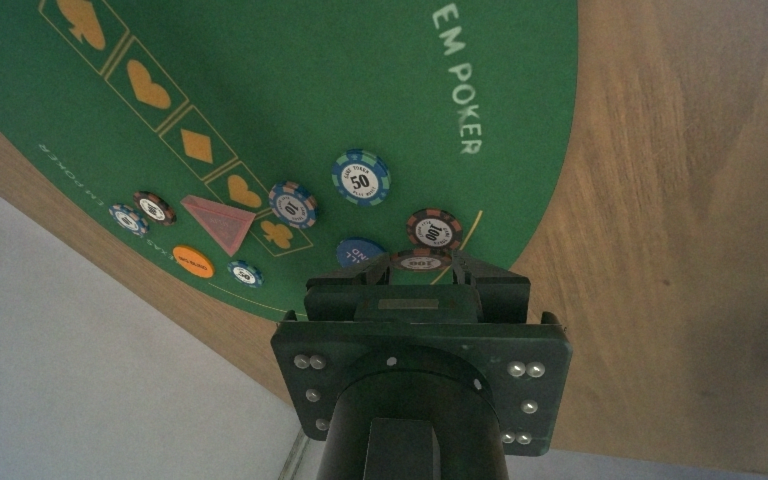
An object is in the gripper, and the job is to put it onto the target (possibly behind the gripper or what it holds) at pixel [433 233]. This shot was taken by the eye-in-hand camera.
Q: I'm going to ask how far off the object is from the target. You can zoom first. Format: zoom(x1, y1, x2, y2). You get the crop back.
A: zoom(370, 170, 500, 300)
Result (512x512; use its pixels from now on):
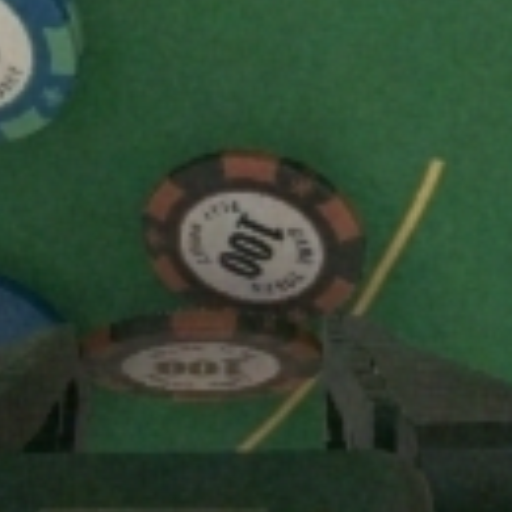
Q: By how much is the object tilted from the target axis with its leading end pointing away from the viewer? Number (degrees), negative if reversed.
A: -24
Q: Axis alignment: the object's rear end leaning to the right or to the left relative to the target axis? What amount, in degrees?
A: Right, 17°
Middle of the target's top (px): x=249, y=249
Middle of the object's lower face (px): x=200, y=349
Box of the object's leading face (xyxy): [78, 307, 324, 384]
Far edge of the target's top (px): x=226, y=324
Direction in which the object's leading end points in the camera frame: [0.03, -0.93, 0.37]
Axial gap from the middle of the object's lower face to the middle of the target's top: 26.1 mm
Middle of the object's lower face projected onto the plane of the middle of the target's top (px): x=231, y=247
